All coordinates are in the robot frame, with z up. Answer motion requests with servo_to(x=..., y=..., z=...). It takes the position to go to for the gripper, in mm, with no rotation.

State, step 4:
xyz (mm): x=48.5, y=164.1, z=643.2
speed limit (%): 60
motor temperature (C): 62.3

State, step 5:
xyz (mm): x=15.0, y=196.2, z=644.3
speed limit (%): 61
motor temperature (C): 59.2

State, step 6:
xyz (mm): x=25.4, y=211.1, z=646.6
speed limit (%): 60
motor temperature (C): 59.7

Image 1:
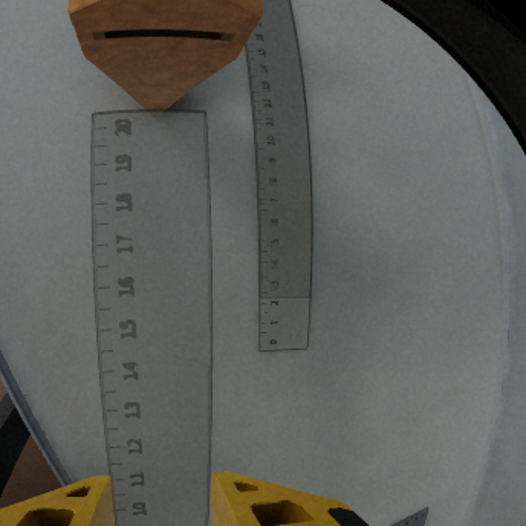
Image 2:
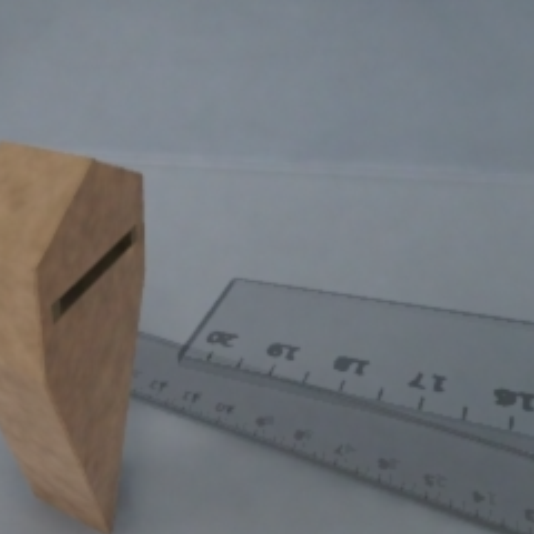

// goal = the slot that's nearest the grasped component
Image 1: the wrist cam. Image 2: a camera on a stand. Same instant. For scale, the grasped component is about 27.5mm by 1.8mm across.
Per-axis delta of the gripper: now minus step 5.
x=10.4, y=14.9, z=2.3

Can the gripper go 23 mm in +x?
servo_to(x=48.4, y=211.1, z=646.6)
